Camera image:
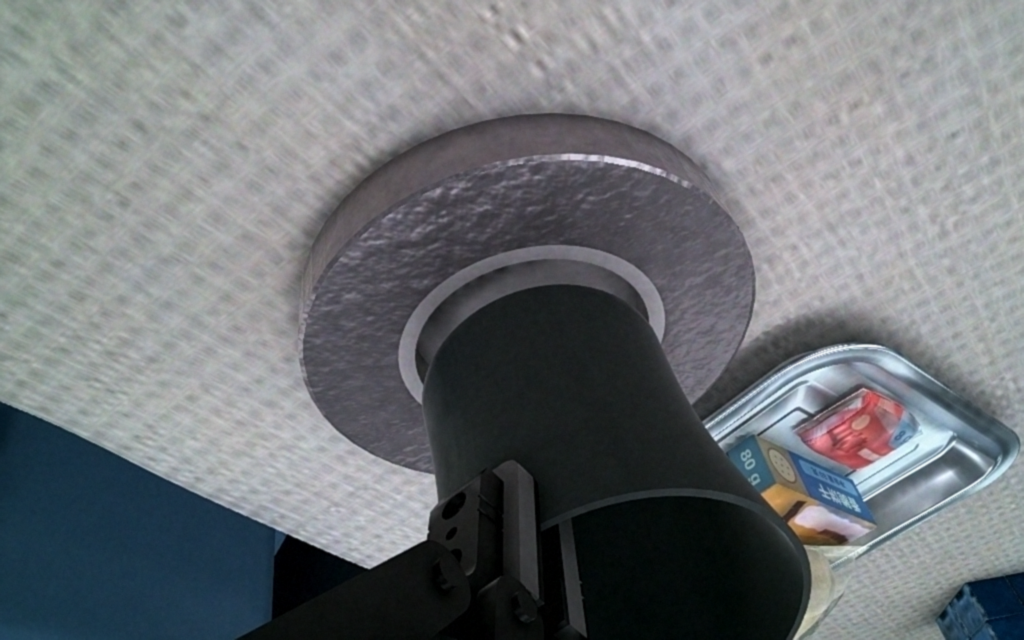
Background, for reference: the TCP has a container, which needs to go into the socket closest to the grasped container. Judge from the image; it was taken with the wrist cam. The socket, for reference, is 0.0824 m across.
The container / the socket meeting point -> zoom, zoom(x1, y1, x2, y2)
zoom(320, 100, 860, 640)
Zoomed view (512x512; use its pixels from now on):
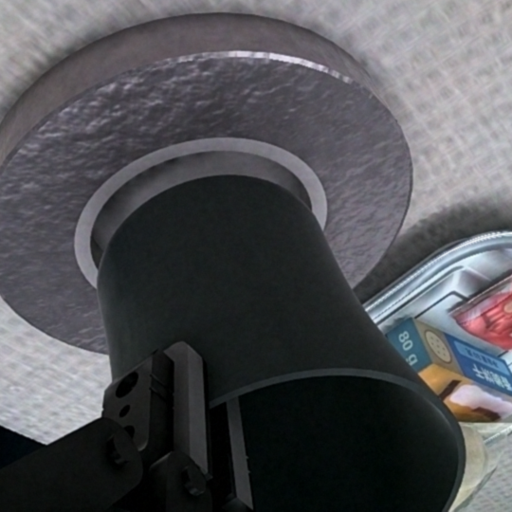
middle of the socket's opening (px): x=202, y=236
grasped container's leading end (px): x=212, y=274
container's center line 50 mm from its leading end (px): x=250, y=373
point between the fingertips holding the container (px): x=176, y=405
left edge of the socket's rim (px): x=94, y=263
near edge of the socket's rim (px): x=182, y=155
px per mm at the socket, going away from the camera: 1.8
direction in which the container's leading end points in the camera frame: [-0.19, -0.51, 0.84]
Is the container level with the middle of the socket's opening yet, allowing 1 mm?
no
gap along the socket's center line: 19.4 mm
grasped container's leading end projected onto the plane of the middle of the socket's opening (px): x=202, y=233
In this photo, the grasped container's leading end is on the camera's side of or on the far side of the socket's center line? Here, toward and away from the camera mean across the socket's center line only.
camera's side
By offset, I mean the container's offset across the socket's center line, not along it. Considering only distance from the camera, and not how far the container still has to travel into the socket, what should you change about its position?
Move it farther from the camera
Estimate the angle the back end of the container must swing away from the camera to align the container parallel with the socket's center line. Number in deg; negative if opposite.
13
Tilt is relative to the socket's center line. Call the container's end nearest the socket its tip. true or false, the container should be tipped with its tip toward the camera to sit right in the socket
true
